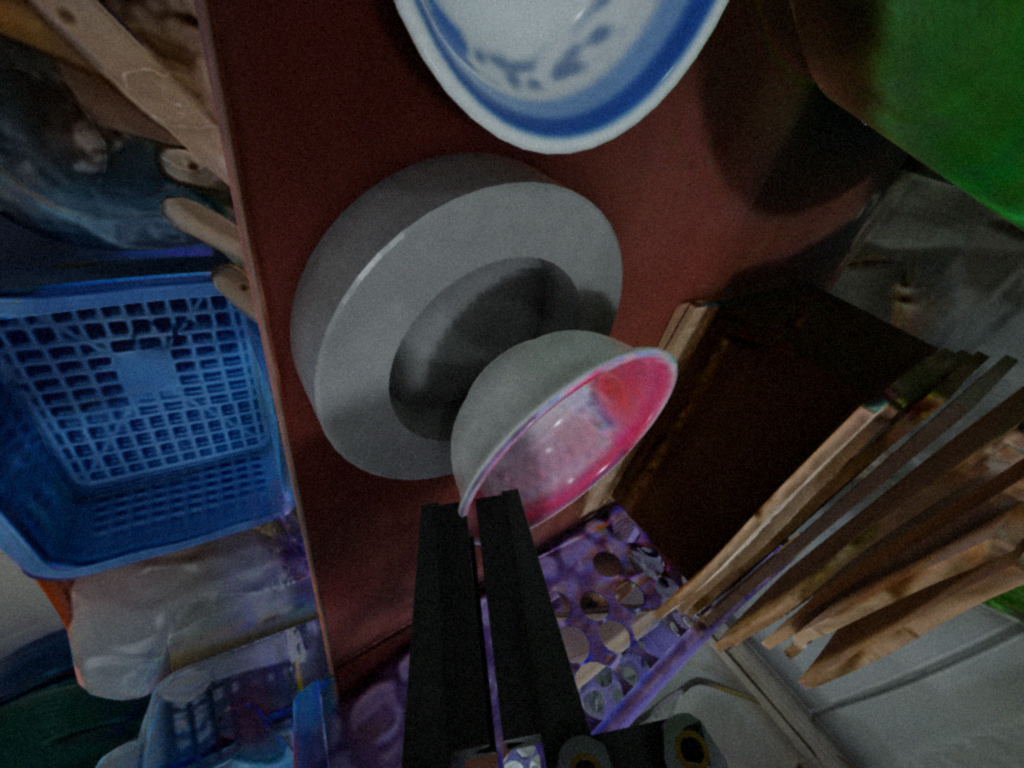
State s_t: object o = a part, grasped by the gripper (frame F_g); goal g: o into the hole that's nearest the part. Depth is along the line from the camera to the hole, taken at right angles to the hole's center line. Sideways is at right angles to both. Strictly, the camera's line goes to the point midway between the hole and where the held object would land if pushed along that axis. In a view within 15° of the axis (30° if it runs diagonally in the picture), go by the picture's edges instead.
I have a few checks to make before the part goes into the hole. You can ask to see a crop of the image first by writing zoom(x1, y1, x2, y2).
zoom(270, 220, 610, 560)
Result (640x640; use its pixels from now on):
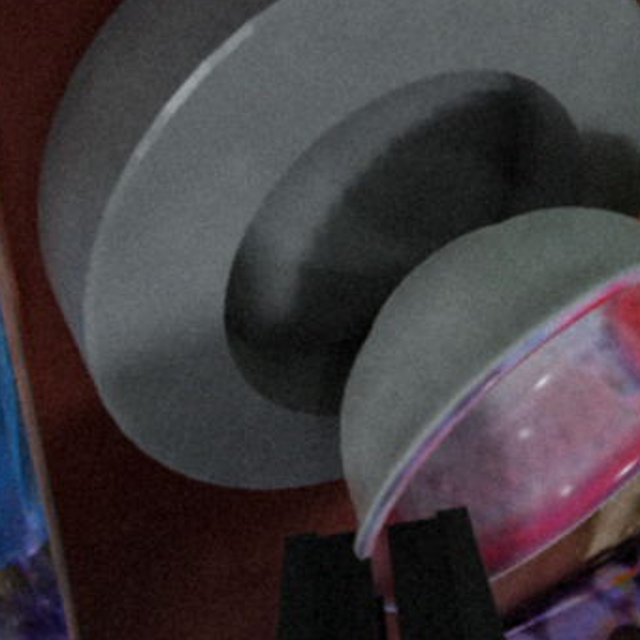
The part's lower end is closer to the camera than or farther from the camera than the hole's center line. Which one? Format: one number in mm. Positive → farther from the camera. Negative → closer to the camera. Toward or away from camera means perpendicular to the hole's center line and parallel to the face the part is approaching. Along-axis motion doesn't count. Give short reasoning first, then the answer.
Leading end at [459, 310], hole at [422, 263]
Gap along the axis ≈ 2.8 mm
Pushed straight in, it lands at [451, 301]
Its miss has a component of 47.7 px farther from the camera
Scale that way ≈ 3.24 px/mm
Offset = 47.7 / 3.24 = 14.7 mm
Answer: 14.7
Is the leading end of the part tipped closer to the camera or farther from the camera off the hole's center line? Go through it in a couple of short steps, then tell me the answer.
Leading end at [459, 310]
30 mm back along its center line: [557, 423]
If it were straight, that would be at [556, 416]
The difference has a component of 6.4 px farther from the camera
At about 2.47 px/mm, that's 6.4 / 2.47 = 2.6 mm
Its rear end leans asin(2.6 / 30) = 5° that way, so its leading end points closer to the camera
Answer: Closer
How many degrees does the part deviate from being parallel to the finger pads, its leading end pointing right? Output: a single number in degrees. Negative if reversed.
-25
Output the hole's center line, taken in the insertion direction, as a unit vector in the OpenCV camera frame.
[-0.55, -0.61, 0.57]
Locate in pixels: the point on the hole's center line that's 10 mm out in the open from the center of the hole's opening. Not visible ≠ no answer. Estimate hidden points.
[452, 296]
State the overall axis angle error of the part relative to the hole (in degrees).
5°
